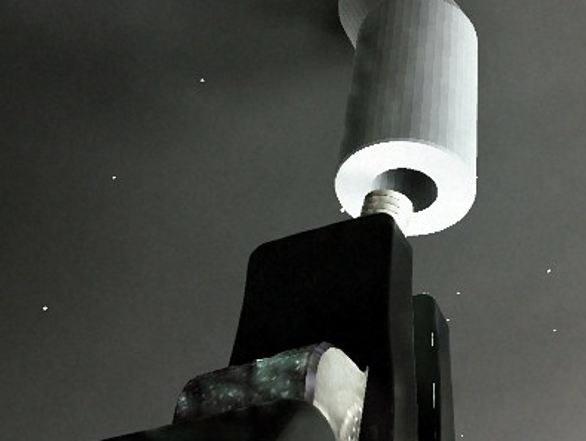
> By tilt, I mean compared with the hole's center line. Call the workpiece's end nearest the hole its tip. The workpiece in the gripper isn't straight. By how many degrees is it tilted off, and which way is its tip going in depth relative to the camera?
4°, tip toward the camera
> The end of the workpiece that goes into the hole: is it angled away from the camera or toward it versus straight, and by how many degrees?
Toward the camera, 4°
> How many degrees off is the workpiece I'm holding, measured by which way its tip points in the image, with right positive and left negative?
7°
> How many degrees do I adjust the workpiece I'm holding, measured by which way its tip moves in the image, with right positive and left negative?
-7°
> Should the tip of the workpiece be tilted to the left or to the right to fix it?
The tip should be tilted to the left.
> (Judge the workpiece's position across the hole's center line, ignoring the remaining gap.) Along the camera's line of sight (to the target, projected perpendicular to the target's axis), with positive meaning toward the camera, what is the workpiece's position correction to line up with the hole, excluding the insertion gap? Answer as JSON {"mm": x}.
{"mm": -2.1}
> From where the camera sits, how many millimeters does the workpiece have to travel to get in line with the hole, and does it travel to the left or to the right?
2.2 mm, to the right
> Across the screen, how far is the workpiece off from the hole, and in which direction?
2.2 mm to the left
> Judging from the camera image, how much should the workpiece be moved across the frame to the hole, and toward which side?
2.2 mm toward the right
